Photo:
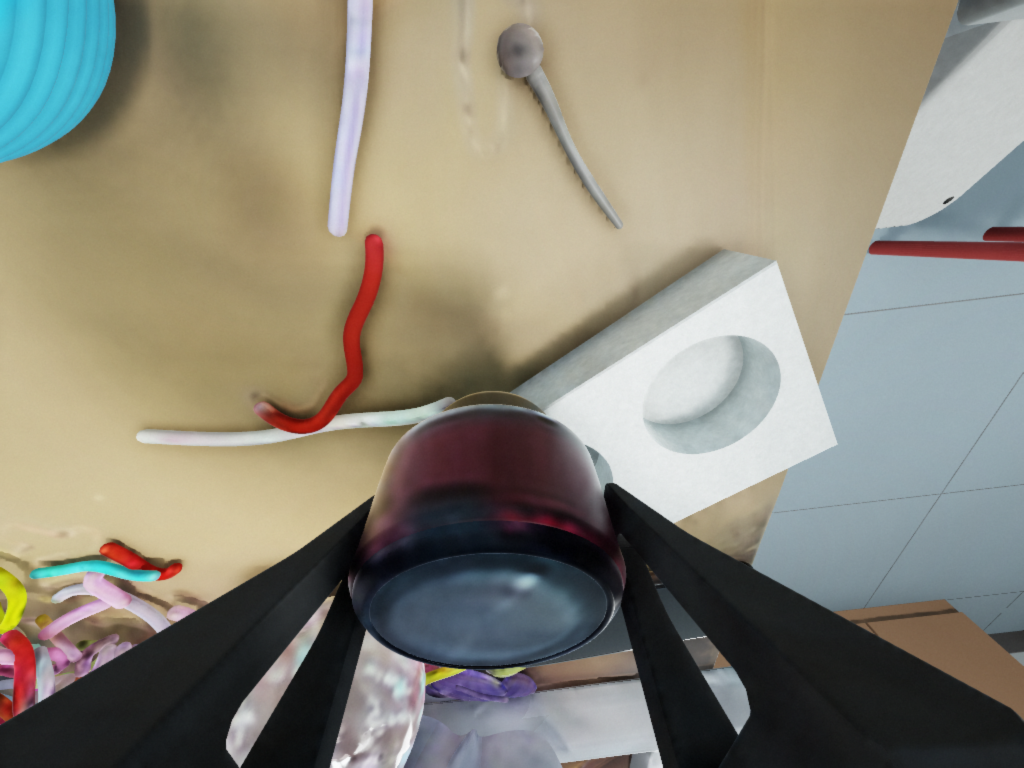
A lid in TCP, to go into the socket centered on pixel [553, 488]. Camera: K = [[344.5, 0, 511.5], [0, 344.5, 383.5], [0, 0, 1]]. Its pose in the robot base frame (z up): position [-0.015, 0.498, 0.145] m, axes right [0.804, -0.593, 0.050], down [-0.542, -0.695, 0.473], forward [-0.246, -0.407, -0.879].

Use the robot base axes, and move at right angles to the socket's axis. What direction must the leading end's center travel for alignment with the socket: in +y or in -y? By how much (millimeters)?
42 mm -y

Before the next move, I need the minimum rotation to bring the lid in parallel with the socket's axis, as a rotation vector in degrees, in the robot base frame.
[-3, 3, 0]

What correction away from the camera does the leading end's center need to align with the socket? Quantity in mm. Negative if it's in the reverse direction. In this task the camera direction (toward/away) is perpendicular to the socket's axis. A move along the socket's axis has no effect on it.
35

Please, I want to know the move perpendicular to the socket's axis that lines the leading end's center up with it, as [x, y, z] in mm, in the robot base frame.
[1.7, -41.8, 0.0]

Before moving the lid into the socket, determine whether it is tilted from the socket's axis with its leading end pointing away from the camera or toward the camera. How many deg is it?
4° toward

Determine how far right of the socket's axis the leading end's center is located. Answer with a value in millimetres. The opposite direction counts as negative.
-22

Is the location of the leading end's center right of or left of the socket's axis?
Left

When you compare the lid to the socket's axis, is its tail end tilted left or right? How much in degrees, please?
1° left

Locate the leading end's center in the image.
(493, 437)

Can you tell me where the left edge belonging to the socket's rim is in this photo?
(492, 495)

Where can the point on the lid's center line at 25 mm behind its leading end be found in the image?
(493, 487)

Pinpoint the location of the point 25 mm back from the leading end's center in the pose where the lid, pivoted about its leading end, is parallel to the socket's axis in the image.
(494, 483)

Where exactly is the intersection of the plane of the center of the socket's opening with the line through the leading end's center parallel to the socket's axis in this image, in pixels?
(493, 431)

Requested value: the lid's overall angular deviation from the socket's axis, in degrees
4
